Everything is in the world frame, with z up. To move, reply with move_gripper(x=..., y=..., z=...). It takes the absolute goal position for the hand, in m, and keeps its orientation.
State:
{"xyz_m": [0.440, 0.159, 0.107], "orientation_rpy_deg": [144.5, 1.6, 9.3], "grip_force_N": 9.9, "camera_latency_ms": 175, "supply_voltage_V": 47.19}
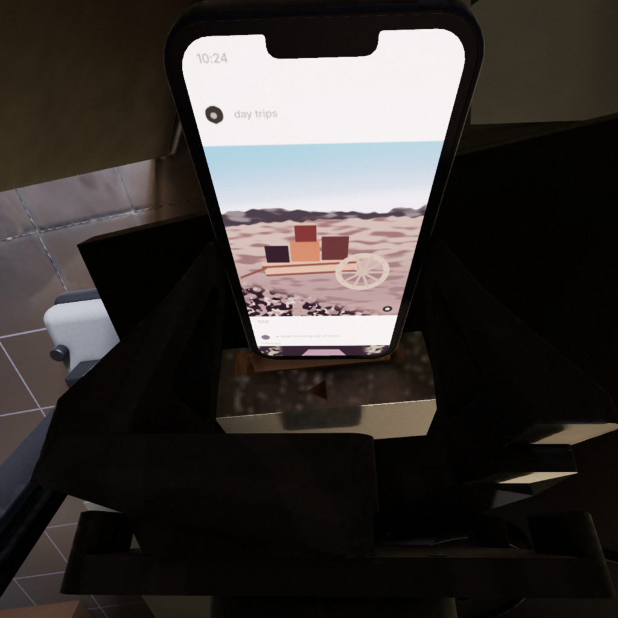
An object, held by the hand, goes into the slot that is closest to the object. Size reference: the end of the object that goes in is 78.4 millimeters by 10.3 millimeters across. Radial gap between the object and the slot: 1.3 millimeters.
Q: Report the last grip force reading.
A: 9.9 N
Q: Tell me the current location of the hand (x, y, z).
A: [0.440, 0.159, 0.107]
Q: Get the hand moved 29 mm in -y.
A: move_gripper(x=0.440, y=0.130, z=0.107)
